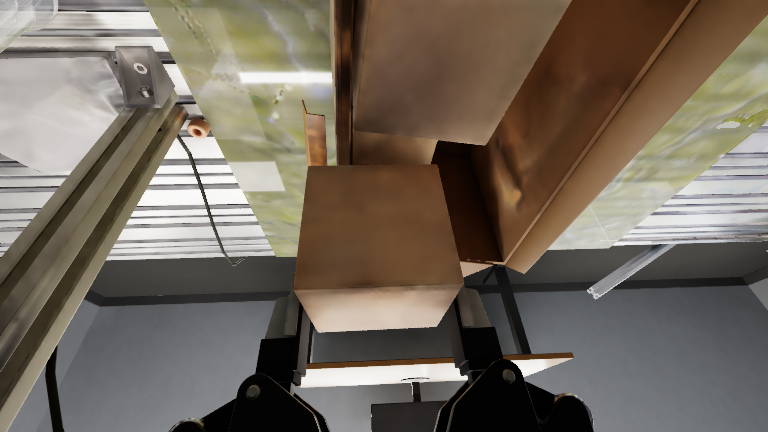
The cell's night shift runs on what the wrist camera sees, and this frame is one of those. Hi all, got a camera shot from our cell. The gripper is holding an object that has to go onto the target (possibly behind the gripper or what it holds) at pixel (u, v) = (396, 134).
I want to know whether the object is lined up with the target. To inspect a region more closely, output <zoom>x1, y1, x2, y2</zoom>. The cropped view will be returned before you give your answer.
<zoom>120, 12, 540, 432</zoom>
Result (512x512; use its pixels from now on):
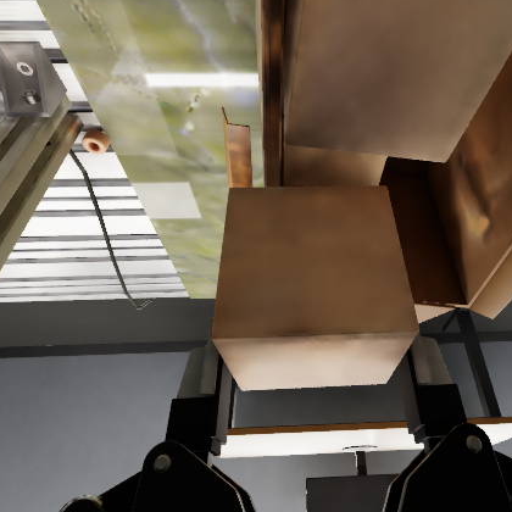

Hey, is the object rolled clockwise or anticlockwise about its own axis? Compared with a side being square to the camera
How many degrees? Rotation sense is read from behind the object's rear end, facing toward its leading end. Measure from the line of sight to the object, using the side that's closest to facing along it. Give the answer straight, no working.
2.4° clockwise

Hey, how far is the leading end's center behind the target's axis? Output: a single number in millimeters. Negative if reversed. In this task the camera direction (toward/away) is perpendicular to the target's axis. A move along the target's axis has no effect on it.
-5.3

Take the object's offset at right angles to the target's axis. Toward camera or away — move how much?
5.3 mm away from the camera.

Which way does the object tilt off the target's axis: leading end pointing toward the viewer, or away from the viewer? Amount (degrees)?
1.0° toward

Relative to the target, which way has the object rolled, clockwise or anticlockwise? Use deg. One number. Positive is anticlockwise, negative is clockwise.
3.1

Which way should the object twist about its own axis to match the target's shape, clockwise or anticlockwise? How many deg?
3.1° clockwise

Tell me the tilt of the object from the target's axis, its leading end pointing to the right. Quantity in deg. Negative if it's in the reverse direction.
-0.8

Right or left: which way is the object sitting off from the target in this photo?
left

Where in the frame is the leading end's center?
(309, 231)

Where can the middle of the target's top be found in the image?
(337, 148)

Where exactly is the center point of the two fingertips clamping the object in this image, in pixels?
(313, 314)

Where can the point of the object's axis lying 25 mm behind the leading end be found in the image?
(311, 283)

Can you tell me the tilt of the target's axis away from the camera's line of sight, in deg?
39.2

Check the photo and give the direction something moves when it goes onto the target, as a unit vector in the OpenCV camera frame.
[-0.04, -0.81, 0.59]

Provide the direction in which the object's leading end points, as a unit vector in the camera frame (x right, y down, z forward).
[-0.06, -0.82, 0.57]

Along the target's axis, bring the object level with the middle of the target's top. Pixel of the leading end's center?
(306, 142)

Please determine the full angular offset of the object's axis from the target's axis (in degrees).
1.2
